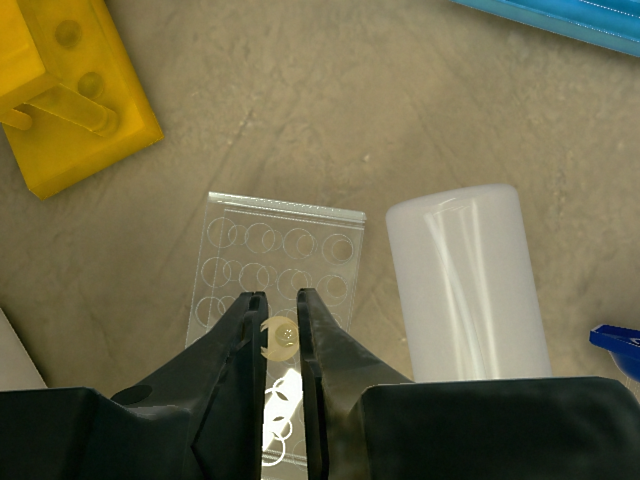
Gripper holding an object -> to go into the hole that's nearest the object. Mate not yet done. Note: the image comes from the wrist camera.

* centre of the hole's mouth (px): (286, 324)
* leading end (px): (287, 335)
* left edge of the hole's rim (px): (271, 324)
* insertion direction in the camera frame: [0.12, 0.03, 0.99]
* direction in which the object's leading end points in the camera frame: [-0.03, 0.18, 0.98]

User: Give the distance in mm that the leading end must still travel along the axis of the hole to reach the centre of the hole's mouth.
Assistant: Can't tell exactly from nearly end-on: roughly 6 to 30 mm. A look from the side would settle it.
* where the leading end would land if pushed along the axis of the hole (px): (294, 329)
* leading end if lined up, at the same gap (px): (278, 330)
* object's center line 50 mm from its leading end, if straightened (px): (257, 359)

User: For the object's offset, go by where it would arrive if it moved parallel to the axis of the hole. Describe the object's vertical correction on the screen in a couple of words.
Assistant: Move it up

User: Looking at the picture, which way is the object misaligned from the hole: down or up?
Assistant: Down

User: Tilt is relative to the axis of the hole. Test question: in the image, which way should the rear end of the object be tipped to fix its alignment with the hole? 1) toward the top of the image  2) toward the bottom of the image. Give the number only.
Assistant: 2

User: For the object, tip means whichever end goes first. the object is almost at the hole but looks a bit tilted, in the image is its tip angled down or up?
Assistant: its tip is angled down.

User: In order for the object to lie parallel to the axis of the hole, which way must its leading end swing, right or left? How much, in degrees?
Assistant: right, 9.1 degrees

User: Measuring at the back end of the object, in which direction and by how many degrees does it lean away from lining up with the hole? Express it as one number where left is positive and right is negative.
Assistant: -9.1°
